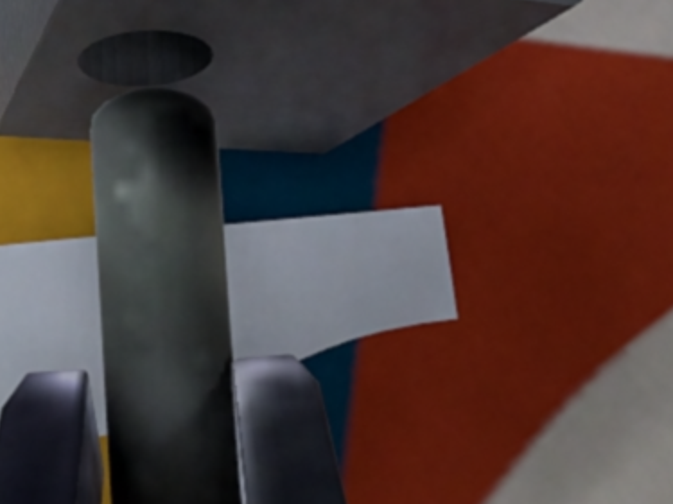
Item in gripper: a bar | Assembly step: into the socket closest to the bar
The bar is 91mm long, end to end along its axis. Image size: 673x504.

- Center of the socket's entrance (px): (145, 60)
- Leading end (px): (150, 89)
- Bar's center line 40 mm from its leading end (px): (171, 421)
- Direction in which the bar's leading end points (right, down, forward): [-0.07, -0.99, 0.11]
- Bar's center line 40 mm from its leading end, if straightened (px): (169, 429)
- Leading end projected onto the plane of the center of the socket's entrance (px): (149, 66)

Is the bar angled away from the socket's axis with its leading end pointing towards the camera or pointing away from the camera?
Towards

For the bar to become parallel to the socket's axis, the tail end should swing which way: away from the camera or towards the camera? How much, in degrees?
Towards, 11°

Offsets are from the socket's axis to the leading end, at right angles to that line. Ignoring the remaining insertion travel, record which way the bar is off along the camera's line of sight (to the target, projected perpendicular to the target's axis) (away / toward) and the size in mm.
Away, 1.8 mm

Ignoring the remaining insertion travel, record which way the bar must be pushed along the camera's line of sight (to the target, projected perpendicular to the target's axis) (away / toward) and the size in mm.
Toward, 1.8 mm

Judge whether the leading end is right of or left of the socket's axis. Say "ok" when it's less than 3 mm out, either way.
ok

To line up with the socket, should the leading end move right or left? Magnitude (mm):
Left, 0.4 mm

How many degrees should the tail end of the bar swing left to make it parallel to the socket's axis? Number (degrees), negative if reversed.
0
